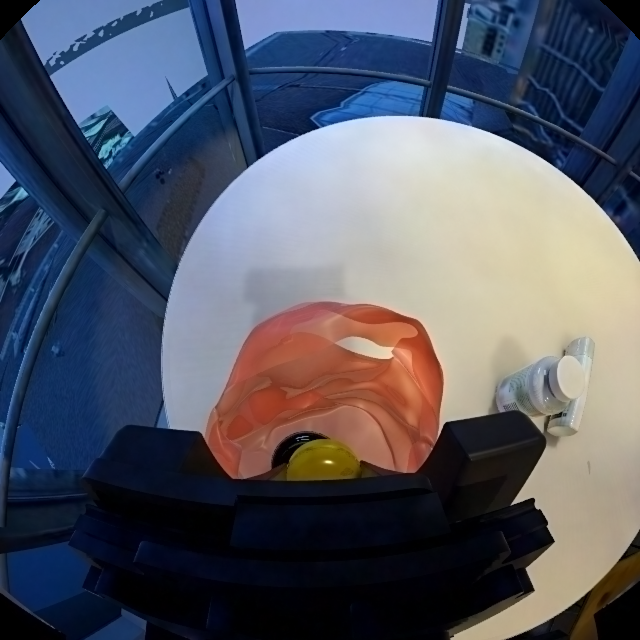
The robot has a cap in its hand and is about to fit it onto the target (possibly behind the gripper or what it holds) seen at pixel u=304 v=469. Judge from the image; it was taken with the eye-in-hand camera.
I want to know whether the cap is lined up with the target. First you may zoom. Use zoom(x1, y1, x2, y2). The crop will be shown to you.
zoom(230, 440, 410, 620)
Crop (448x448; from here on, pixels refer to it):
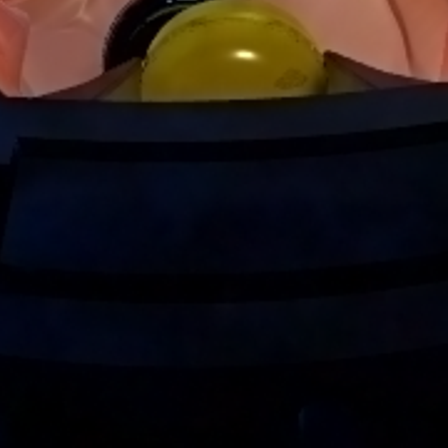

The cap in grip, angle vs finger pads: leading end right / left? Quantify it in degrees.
0°

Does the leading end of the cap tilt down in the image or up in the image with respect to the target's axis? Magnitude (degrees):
20° up

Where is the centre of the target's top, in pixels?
(185, 74)

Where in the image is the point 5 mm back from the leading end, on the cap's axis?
(234, 89)

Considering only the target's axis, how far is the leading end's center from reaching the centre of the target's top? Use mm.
Hard to tell from nearly end-on: probably 7 to 26 mm. A side view would settle it.

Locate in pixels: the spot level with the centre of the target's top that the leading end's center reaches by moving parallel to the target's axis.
(234, 74)

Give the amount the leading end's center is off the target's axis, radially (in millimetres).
11.5
